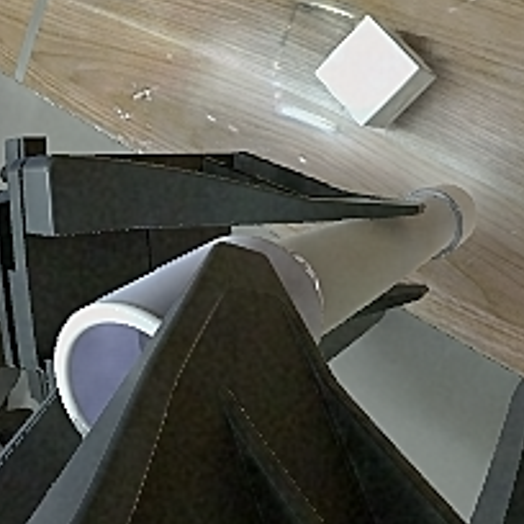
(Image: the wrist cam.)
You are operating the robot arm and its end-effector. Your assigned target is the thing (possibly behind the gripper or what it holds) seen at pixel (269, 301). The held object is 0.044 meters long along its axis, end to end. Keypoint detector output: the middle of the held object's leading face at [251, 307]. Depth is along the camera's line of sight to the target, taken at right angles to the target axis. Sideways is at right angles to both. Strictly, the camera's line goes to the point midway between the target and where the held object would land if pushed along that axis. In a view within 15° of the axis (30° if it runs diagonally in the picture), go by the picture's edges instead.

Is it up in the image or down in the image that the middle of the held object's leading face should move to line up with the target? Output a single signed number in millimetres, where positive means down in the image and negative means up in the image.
0
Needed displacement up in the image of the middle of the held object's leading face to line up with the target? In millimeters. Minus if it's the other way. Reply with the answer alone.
0
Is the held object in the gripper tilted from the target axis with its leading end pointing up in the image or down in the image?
up
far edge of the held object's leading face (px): [196, 332]
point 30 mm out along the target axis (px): [191, 335]
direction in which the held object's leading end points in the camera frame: [0.48, -0.16, 0.86]
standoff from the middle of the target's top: 8 mm
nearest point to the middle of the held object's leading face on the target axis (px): [250, 309]
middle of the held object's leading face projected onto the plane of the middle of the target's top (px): [270, 299]
